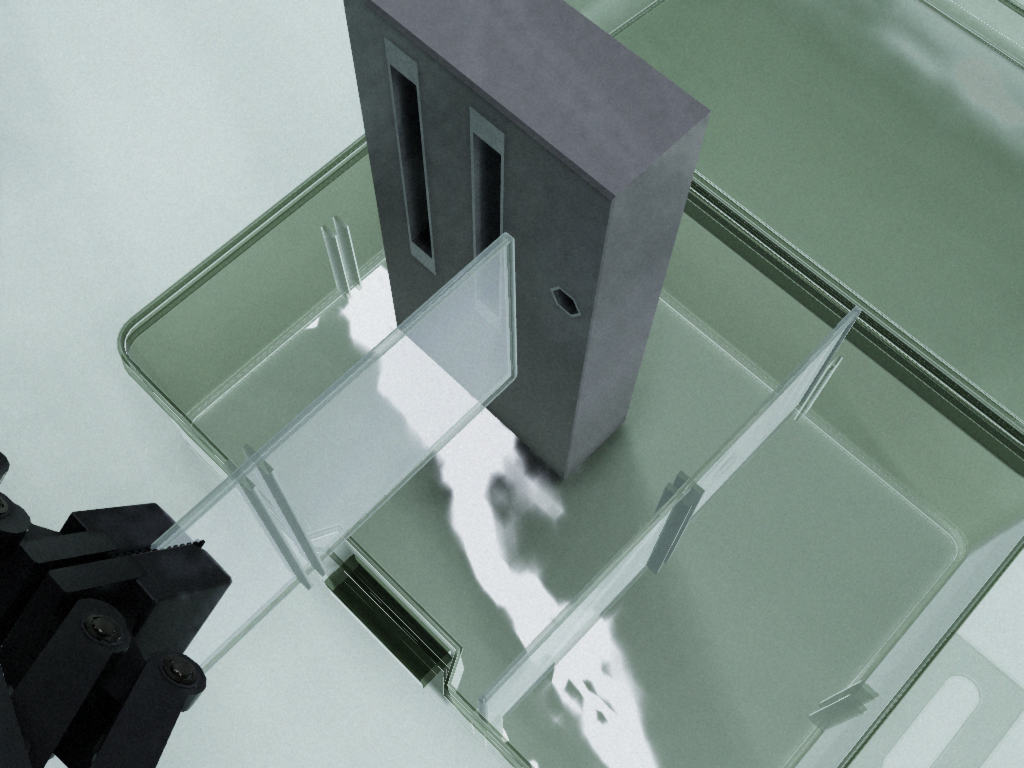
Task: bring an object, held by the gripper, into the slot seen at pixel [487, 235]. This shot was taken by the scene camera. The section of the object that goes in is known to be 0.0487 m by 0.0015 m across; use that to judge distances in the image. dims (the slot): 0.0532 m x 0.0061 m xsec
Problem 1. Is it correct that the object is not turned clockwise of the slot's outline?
Yes

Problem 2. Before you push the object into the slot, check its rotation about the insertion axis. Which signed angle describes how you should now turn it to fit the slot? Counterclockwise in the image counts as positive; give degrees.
-3°

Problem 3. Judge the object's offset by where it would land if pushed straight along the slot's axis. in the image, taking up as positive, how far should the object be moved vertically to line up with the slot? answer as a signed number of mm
+12.9 mm

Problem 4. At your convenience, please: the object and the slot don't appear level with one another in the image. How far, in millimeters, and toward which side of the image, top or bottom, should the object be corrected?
Toward the top, 12.9 mm

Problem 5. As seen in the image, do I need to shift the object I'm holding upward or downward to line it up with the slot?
upward
